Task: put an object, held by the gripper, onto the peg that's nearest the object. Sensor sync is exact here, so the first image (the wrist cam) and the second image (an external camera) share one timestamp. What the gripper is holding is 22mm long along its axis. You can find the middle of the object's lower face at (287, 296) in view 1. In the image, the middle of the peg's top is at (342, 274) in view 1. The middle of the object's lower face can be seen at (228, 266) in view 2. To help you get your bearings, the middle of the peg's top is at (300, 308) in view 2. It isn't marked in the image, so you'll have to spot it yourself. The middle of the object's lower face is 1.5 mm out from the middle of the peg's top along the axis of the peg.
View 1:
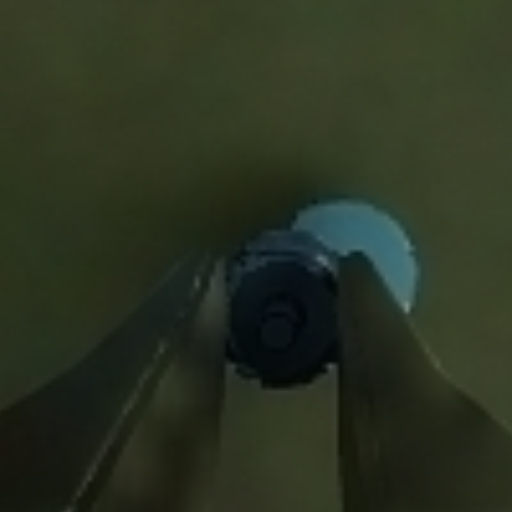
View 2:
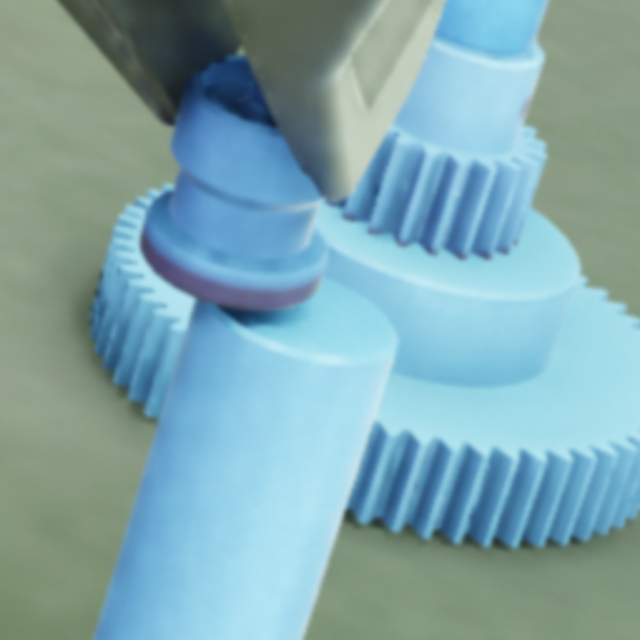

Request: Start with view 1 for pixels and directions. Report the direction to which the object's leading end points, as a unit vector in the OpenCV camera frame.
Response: [0.06, 0.09, 0.99]
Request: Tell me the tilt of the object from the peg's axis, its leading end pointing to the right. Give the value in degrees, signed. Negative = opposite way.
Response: 1
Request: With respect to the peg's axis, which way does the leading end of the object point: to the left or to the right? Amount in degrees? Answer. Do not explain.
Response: 1° right
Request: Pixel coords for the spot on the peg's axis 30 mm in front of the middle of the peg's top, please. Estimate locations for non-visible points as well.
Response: (346, 293)
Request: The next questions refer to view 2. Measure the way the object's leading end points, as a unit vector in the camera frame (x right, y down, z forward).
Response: [-0.21, 0.88, 0.43]
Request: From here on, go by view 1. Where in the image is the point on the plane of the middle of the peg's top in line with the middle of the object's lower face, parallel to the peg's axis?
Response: (287, 295)
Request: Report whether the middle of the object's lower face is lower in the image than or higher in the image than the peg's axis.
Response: lower
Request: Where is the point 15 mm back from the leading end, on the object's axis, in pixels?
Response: (280, 319)
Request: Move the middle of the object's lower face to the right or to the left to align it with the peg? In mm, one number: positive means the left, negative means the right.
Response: -5.9
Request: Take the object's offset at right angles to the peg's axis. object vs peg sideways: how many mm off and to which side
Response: 5.9 mm, left
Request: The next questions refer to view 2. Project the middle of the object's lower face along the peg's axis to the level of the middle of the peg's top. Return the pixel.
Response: (223, 284)
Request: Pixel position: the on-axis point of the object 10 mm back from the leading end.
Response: (257, 151)
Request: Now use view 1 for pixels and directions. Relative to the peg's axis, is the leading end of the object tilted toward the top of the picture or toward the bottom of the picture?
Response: up
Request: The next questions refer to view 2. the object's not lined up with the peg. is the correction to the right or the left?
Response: to the right
